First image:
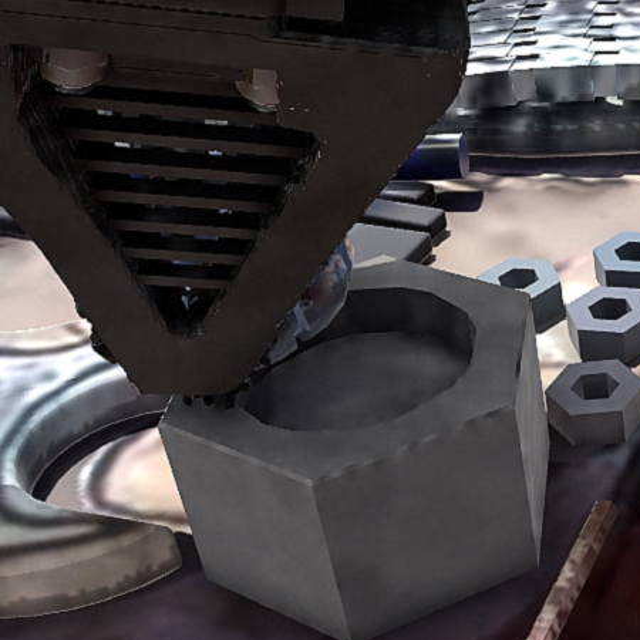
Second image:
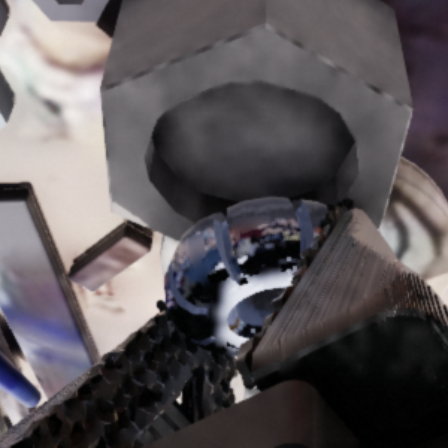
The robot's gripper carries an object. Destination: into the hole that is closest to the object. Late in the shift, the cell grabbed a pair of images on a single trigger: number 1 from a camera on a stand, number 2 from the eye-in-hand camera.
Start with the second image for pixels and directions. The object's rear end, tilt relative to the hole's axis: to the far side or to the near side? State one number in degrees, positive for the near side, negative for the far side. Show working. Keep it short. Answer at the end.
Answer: Leading end at (260, 249)
10 mm back along its center line: (269, 290)
If it were straight, that would be at (260, 289)
The difference has a component of 1.7 px to the far side
At about 3.11 px/mm, that's 1.7 / 3.11 = 0.5 mm
Its rear end leans asin(0.5 / 10) = 3° that way, so its leading end points to the near side
Answer: -3

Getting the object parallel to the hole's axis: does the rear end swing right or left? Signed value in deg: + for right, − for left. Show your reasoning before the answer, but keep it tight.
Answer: Leading end at (260, 249)
10 mm back along its center line: (269, 290)
If it were straight, that would be at (260, 289)
The difference has a component of 9.0 px right
At about 5.13 px/mm, that's 9.0 / 5.13 = 1.8 mm
Its rear end leans asin(1.8 / 10) = 10° that way, so its leading end points left
Answer: -10

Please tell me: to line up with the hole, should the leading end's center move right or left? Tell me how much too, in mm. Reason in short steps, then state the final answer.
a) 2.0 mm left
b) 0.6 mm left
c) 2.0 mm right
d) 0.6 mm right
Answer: Leading end at (260, 249), hole at (252, 165)
Gap along the axis ≈ 5.1 mm
Pushed straight in, it lands at (261, 230)
Its miss has a component of 10.0 px right
Scale that way ≈ 5.01 px/mm
Offset = 10.0 / 5.01 = 2.0 mm
Answer: a

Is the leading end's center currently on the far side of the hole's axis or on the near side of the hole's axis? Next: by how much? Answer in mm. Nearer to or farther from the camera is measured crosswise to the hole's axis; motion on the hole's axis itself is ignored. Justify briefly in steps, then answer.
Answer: The second image: leading end at (260, 249), hole at (252, 165)
The first image: leading end at (249, 311), hole at (352, 353)
Let g be the gap along the axis, d the offset away from the second image's camera, and s the offset to the right in the second image
s ≈ 2.0 mm
In the second image it looks 17.0 mm out along the axis: 0.7 g + 0.72 d - 0.01 s = 17.0
In the first image it looks -14.9 mm across the axis (right is positive): -0.72 d - 0.7 s = -14.9
Solving: g = 5.0 mm, d = 18.8 mm
Answer: 18.8 mm to the far side
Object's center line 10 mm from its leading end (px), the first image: (226, 265)
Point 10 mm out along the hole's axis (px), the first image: (340, 301)
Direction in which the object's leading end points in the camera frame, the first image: [0.24, 0.75, 0.61]
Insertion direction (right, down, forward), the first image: [0.11, 0.84, 0.53]
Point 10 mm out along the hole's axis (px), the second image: (251, 204)
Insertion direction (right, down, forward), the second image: [0.00, -0.69, 0.72]
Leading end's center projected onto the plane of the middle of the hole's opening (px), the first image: (256, 336)

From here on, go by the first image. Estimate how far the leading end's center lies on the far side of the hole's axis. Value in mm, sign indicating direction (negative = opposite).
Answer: 12.3

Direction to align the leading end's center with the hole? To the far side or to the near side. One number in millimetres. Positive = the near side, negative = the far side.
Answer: 12.3
